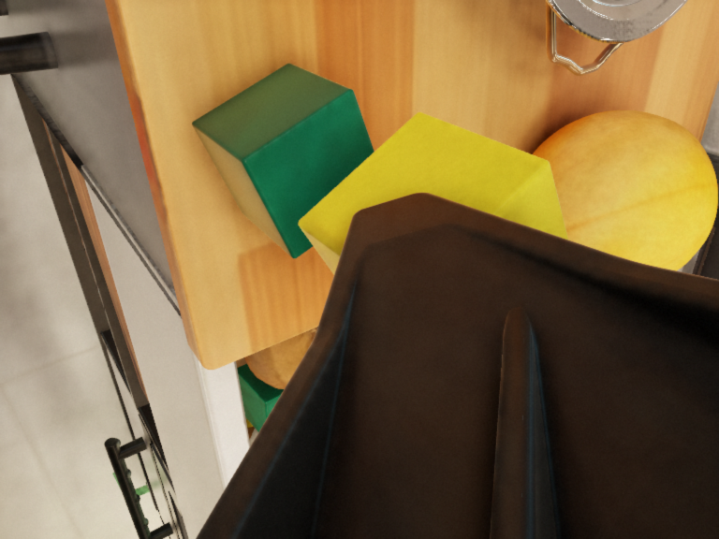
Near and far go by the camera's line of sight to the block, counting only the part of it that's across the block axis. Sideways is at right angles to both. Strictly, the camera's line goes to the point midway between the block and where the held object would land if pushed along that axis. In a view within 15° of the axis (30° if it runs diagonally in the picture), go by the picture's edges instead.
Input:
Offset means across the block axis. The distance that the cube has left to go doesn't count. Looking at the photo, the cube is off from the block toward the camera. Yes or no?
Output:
Yes
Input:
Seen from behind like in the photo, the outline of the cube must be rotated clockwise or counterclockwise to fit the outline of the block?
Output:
clockwise
